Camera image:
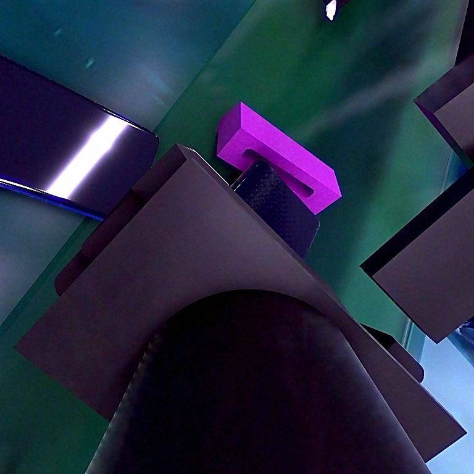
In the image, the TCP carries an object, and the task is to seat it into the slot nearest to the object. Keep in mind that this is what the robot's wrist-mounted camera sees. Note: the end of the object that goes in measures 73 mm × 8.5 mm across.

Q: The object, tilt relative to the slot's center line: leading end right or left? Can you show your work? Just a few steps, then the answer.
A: Leading end at [288, 191]
30 mm back along its center line: [275, 212]
If it were straight, that would be at [293, 219]
The difference has a component of 16.5 px left
At about 1.39 px/mm, that's 16.5 / 1.39 = 11.9 mm
Its rear end leans asin(11.9 / 30) = 23° that way, so its leading end points right
=> Right

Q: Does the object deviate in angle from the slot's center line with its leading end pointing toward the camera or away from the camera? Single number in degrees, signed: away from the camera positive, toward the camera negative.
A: 16

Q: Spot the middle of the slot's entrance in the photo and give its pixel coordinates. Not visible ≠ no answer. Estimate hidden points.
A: [280, 175]

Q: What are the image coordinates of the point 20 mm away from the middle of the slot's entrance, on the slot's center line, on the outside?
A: [282, 191]

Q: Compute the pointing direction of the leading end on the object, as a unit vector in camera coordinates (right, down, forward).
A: [0.44, -0.59, 0.67]

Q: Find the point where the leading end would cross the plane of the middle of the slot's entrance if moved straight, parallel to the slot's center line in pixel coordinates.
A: [286, 176]

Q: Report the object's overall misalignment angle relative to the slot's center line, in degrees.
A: 28
